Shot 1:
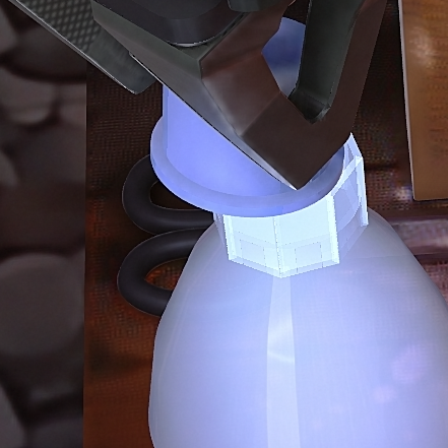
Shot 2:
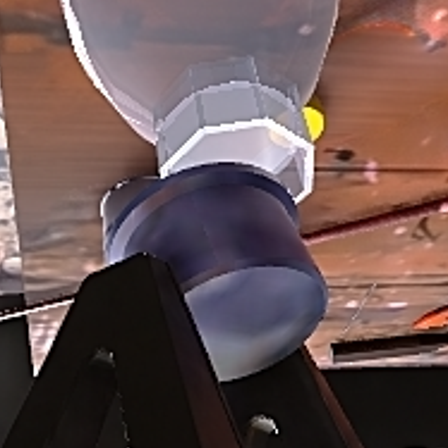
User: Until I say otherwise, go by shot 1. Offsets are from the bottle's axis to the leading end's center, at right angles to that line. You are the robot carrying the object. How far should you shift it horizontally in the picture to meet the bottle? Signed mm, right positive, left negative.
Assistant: +6.3 mm
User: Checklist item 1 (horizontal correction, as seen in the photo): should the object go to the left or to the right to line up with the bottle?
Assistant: Right
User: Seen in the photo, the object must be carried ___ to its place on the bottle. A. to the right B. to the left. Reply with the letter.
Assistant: A
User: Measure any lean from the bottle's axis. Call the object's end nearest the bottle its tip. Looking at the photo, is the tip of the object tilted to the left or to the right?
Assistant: To the left.
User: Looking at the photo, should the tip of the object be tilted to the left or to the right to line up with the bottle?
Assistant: To the right.
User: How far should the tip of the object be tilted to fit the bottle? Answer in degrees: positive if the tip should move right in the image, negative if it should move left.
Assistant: +9°
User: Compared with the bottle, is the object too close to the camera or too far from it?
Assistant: Too close
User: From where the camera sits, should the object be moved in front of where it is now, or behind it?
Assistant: behind
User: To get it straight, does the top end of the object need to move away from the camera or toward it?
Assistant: Toward
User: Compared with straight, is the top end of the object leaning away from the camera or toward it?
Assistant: Away
